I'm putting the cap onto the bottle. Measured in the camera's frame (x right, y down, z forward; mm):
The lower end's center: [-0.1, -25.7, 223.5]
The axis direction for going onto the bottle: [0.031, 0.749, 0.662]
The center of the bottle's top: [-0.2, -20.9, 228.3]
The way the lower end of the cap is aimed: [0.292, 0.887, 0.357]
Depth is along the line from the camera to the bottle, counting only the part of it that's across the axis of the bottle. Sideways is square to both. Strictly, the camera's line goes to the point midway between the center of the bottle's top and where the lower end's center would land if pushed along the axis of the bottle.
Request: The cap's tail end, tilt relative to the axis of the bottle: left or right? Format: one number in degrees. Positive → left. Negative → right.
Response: 15

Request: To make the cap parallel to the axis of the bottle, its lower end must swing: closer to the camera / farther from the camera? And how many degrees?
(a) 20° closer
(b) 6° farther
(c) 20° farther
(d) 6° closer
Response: c

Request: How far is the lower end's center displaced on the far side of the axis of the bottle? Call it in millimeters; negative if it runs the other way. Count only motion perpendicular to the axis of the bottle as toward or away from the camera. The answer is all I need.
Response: -0.4
